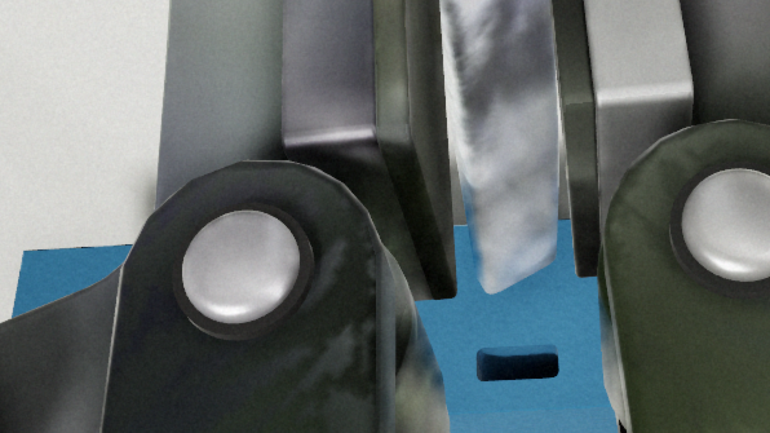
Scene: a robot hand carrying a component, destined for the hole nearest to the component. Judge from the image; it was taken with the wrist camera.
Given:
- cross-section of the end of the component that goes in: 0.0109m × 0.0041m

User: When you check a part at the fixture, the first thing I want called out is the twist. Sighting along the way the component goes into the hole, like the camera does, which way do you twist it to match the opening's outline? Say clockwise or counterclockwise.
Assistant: clockwise
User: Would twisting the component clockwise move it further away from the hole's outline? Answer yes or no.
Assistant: No
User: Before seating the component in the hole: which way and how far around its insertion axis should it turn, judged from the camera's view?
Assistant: clockwise 27°
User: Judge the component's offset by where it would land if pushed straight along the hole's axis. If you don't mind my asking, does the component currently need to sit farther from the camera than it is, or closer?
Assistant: closer
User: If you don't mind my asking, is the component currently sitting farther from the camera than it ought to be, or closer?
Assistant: farther
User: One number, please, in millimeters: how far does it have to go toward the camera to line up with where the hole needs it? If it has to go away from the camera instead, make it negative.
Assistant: +3 mm
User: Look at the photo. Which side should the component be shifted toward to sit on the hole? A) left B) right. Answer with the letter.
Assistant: A
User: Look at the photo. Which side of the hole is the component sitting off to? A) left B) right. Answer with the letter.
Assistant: B
